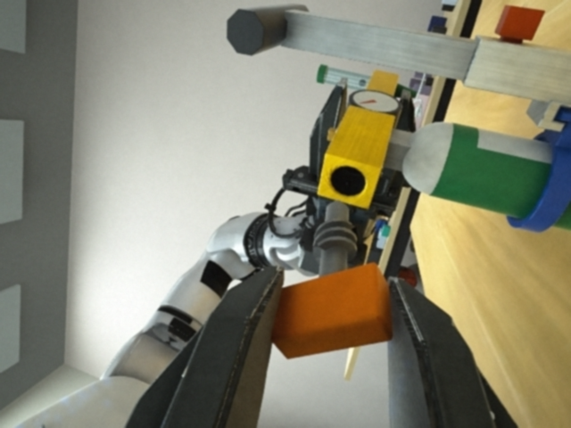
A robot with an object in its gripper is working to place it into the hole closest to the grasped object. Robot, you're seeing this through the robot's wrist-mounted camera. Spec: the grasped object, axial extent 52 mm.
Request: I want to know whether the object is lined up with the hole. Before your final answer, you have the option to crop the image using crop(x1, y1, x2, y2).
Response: crop(270, 110, 410, 250)
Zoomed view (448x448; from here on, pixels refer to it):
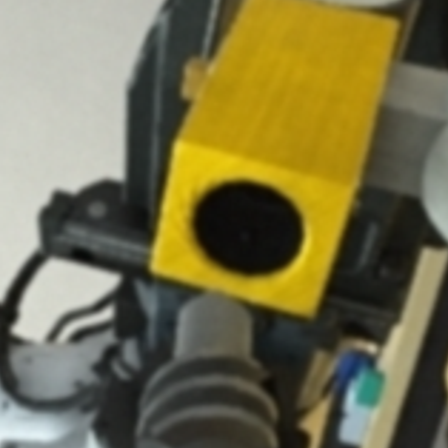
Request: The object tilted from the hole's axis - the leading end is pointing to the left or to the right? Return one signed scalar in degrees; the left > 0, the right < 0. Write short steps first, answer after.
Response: Leading end at (216, 298)
20 mm back along its center line: (207, 426)
If it were straight, that would be at (169, 432)
The difference has a component of 33.4 px to the right
At about 11.36 px/mm, that's 33.4 / 11.36 = 2.9 mm
Its tail end leans asin(2.9 / 20) = 8° that way, so its leading end points to the left
So: 8
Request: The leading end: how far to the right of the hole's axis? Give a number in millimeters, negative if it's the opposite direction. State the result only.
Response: -0.7
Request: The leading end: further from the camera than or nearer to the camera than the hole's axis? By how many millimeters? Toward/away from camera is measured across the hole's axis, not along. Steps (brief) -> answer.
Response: Leading end at (216, 298), hole at (246, 231)
Gap along the axis ≈ 15.6 mm
Pushed straight in, it lands at (246, 213)
Its miss has a component of 17.6 px nearer to the camera
Scale that way ≈ 7.32 px/mm
Offset = 17.6 / 7.32 = 2.4 mm
So: 2.4 mm nearer
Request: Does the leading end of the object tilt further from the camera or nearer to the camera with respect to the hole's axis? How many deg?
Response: 6° further
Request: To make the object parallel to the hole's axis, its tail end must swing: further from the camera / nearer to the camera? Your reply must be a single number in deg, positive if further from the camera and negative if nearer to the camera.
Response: 6
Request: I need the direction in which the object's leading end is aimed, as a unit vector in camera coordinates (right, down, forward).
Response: [0.16, -0.59, 0.79]
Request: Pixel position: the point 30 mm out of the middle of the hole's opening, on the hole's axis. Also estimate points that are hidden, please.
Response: (185, 410)
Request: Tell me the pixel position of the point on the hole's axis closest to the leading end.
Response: (217, 317)
